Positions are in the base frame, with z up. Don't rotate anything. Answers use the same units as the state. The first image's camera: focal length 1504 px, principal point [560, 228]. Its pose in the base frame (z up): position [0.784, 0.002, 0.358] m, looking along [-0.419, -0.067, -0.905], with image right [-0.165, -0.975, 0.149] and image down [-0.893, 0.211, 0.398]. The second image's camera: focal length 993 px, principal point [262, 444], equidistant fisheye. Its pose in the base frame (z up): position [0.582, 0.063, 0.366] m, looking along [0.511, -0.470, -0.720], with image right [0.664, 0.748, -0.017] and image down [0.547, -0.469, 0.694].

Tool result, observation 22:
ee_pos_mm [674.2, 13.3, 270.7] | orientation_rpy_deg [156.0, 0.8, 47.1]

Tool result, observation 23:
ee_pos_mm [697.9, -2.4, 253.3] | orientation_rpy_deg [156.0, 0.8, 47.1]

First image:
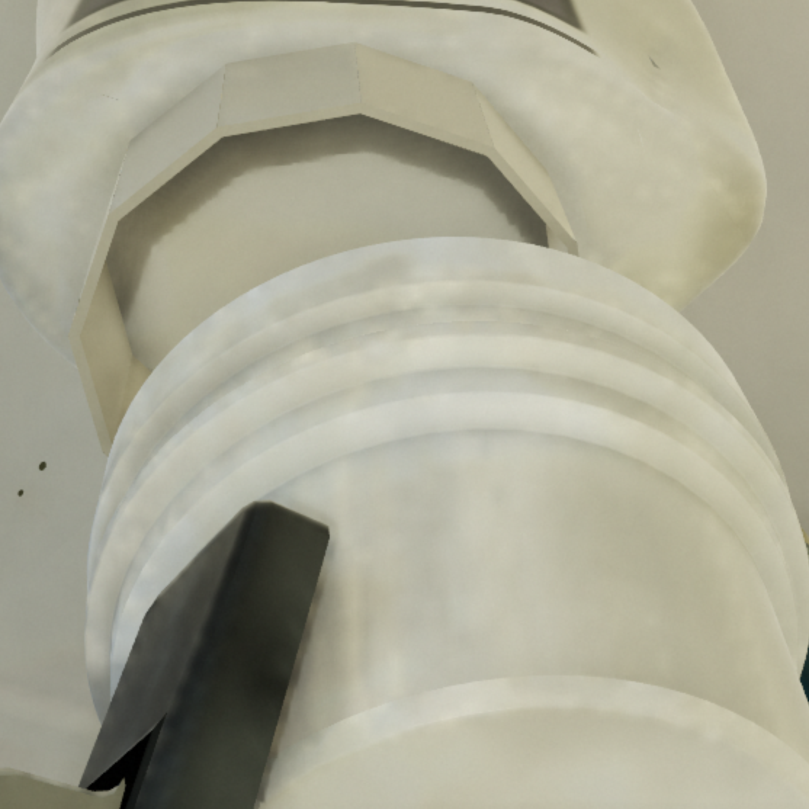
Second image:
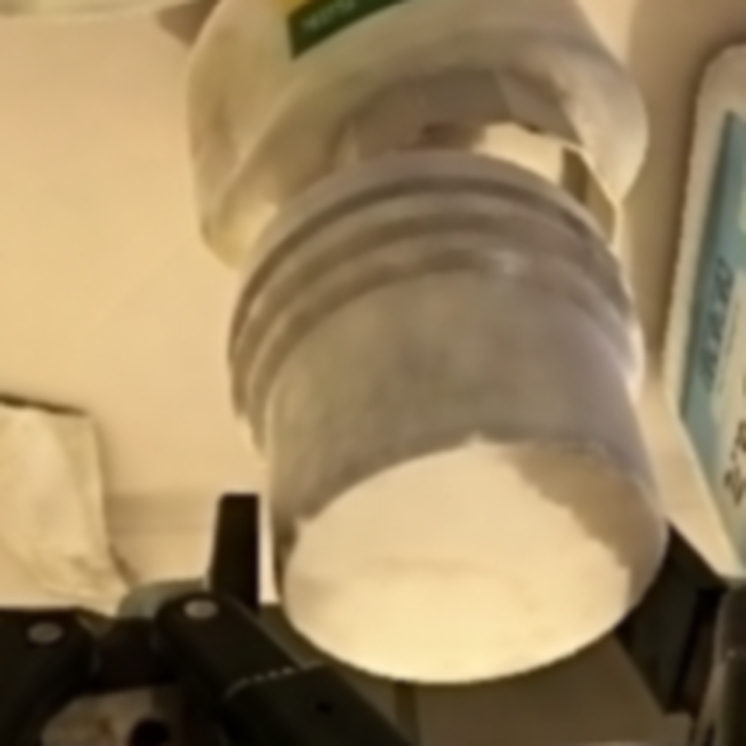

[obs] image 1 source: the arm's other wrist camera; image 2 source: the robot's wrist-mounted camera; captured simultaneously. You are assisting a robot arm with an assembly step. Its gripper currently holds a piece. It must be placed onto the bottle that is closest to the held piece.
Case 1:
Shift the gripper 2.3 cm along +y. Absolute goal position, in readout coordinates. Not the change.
[697.9, 20.6, 253.3]
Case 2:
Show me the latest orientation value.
[156.0, 0.8, 47.1]
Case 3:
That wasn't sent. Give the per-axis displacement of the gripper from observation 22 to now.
[23.7, -15.7, -17.4]
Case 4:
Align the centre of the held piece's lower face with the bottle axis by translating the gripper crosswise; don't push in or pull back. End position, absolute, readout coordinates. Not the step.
[708.8, 6.6, 253.3]
